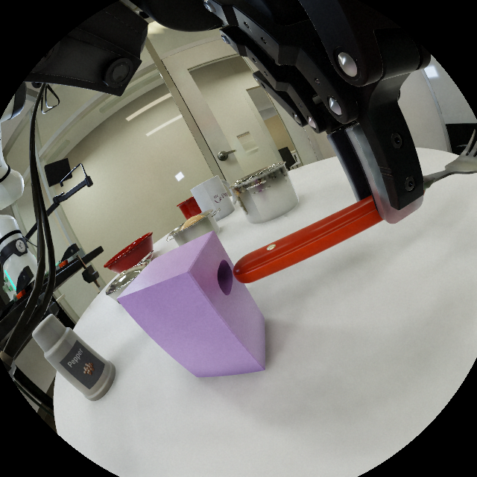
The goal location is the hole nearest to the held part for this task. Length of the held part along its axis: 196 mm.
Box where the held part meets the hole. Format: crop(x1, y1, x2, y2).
crop(190, 180, 370, 360)
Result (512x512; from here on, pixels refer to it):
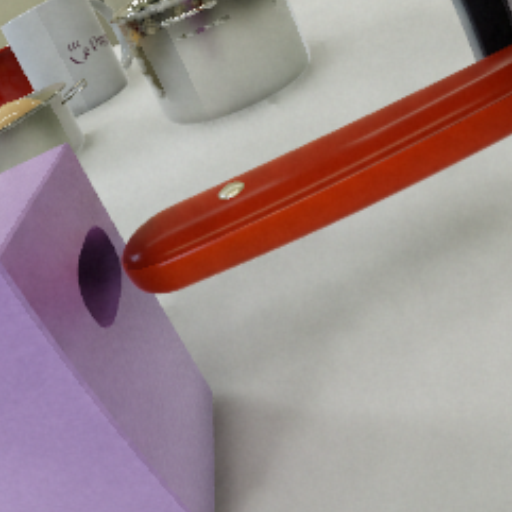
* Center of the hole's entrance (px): [101, 273]
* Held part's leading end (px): [126, 265]
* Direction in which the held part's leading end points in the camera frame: [-0.86, 0.40, 0.30]
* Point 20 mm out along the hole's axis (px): [228, 225]
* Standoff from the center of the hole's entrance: 2 mm
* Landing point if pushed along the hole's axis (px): [113, 270]
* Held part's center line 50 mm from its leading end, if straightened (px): [430, 141]

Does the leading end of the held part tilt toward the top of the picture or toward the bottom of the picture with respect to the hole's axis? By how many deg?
Down, 1 deg

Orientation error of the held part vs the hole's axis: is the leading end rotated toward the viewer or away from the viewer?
Away

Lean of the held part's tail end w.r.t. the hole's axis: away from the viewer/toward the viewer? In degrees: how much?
Toward, 4 deg

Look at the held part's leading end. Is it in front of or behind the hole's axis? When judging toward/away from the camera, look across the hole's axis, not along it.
Behind

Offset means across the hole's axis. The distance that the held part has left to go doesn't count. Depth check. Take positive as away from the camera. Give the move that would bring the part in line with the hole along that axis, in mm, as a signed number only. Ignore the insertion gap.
-5
